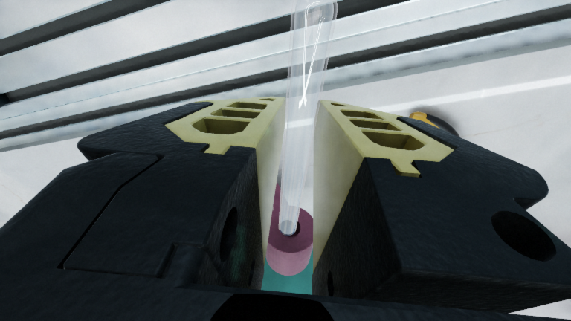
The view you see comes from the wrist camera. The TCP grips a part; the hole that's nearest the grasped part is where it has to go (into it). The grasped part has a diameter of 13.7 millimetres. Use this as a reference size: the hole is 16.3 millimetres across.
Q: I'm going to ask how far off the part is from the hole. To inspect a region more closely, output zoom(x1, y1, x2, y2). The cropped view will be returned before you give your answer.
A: zoom(250, 170, 350, 270)
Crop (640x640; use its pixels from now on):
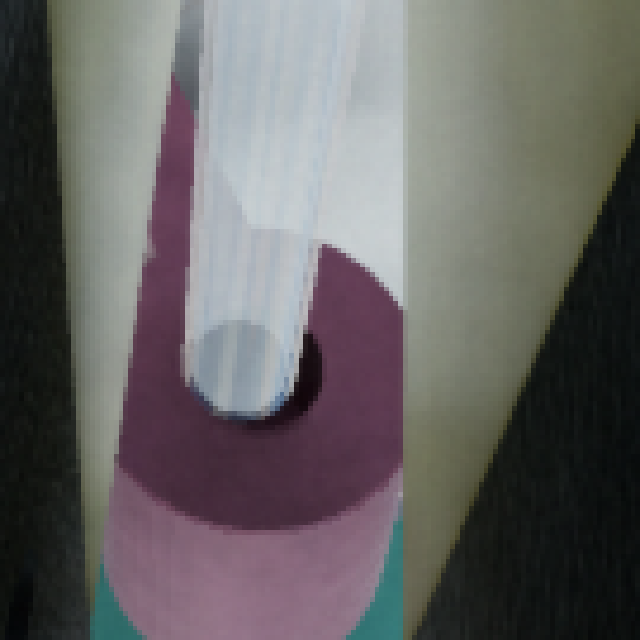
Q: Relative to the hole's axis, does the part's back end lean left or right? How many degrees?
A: 1° right
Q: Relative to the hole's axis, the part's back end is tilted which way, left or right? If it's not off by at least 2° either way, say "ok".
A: ok
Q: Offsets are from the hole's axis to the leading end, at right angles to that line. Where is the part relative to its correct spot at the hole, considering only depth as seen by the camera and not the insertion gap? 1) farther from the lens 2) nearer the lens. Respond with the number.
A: 2
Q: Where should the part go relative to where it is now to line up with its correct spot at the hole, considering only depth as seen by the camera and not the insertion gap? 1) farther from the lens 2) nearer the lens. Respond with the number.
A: 1
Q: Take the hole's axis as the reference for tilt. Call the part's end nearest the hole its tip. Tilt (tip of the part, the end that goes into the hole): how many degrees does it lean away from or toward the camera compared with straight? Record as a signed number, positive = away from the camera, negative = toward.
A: 5°
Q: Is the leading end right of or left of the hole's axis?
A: Left
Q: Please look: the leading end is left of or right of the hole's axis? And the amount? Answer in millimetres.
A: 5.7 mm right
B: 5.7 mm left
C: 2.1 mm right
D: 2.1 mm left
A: D
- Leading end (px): (239, 366)
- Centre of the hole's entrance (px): (257, 365)
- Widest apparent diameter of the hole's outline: 133 px
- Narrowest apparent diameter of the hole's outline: 121 px
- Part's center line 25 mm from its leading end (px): (252, 263)
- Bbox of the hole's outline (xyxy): [191, 307, 323, 428]
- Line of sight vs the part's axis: 25°
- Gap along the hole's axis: 2.0 mm
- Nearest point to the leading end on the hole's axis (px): (258, 356)
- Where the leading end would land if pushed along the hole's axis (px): (239, 374)
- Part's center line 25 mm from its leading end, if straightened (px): (248, 245)
